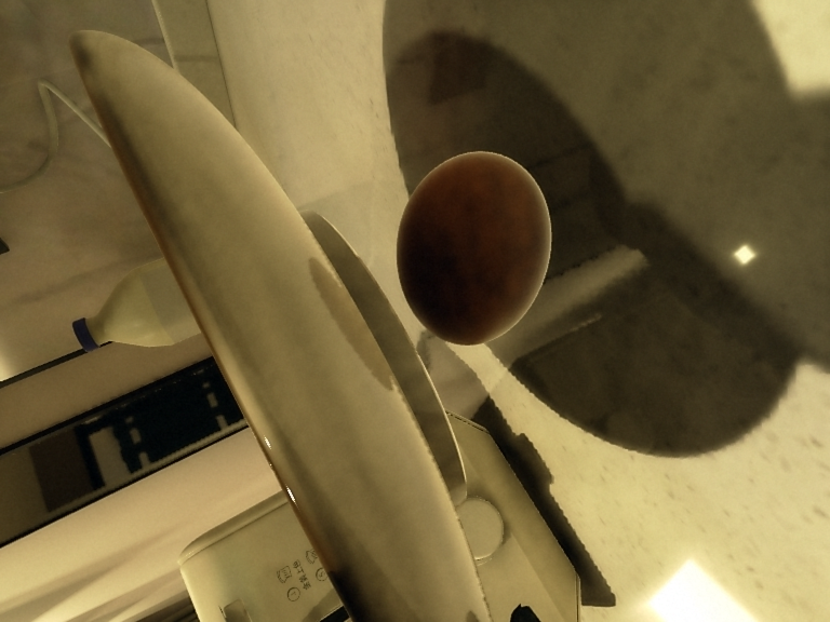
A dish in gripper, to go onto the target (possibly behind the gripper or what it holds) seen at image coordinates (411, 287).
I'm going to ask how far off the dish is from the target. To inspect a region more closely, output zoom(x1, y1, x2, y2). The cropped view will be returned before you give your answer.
zoom(100, 112, 610, 622)
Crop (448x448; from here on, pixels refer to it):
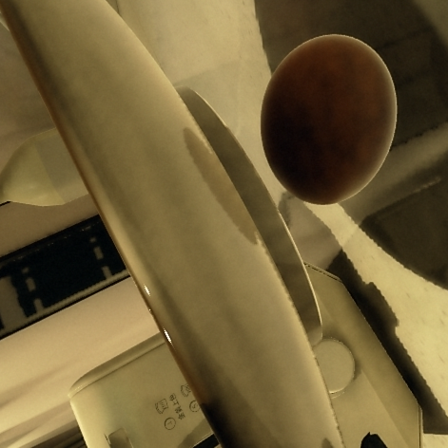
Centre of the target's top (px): [274, 154]
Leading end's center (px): [243, 218]
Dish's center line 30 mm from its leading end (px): [153, 265]
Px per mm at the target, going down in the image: 3.2
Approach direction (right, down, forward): [0.86, -0.40, 0.30]
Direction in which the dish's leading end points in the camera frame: [0.85, -0.43, 0.29]
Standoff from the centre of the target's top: 16 mm
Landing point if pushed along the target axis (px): [288, 196]
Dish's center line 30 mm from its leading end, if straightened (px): [151, 262]
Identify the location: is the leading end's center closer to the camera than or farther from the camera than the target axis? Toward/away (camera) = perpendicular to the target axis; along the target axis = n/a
Farther
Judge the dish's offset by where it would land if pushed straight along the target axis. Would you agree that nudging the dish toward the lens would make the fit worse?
No
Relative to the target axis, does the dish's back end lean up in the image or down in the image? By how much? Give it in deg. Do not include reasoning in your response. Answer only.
Down, 2 degrees
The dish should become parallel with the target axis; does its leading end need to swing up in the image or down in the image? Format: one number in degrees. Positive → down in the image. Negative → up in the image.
2
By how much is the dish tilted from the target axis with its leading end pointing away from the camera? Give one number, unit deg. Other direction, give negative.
-1
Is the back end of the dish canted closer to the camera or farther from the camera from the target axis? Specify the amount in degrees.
Farther, 1 degree
